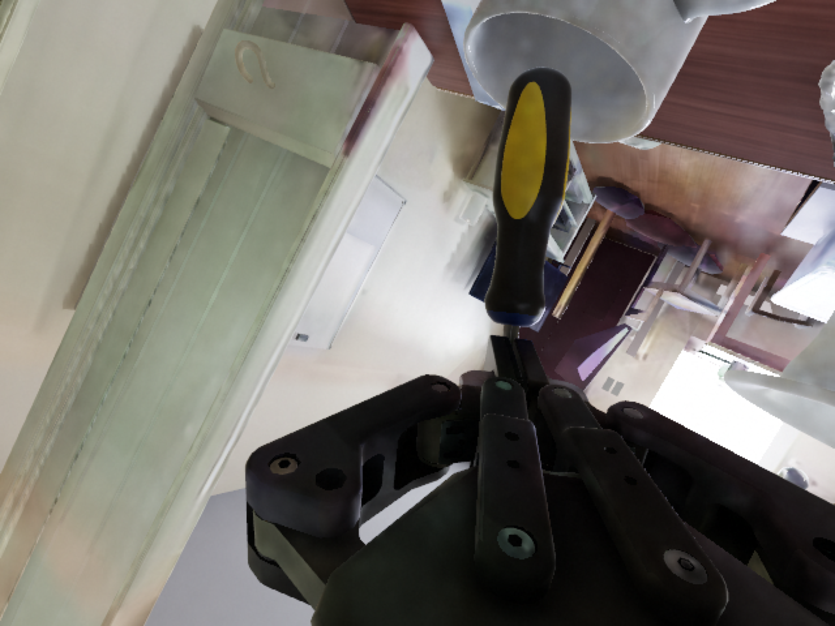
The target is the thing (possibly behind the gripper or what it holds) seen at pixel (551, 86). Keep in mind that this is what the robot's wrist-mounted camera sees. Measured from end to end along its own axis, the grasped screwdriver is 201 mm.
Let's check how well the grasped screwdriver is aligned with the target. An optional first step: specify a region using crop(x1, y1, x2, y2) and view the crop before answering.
crop(330, 0, 750, 420)
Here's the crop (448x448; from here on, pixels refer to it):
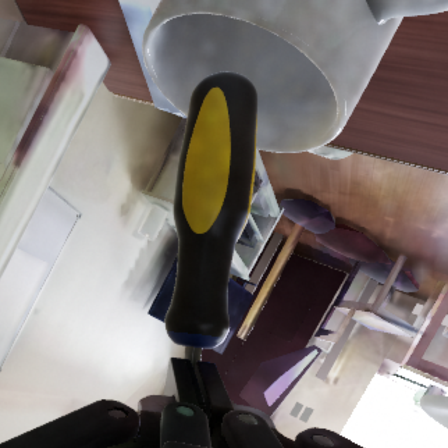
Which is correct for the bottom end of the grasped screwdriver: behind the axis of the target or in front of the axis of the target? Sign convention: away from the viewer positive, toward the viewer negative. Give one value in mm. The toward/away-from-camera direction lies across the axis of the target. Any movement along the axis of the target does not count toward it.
-7.3
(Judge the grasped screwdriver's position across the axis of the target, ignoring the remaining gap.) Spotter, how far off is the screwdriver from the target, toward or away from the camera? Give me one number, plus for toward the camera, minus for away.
+7.3 mm
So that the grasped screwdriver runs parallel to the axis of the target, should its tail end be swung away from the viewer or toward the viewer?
Away
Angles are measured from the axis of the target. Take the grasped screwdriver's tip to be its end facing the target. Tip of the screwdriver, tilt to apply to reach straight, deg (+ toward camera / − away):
5°
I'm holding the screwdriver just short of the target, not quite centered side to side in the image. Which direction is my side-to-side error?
Leftward.
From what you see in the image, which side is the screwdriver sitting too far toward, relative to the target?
The left
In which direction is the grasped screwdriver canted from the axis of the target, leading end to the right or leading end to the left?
Left
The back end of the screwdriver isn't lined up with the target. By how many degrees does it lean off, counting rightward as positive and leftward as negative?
+21°
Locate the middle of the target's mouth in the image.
(236, 92)
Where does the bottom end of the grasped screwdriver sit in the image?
(225, 82)
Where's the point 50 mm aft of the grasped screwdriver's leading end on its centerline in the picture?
(209, 215)
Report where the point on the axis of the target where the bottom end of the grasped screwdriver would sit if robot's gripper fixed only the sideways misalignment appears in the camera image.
(233, 98)
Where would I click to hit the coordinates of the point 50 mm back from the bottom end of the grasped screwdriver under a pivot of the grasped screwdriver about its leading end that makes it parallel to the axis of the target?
(161, 204)
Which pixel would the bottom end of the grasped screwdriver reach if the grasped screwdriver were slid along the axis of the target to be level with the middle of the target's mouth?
(228, 76)
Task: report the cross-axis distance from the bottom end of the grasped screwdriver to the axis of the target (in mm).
9.2 mm
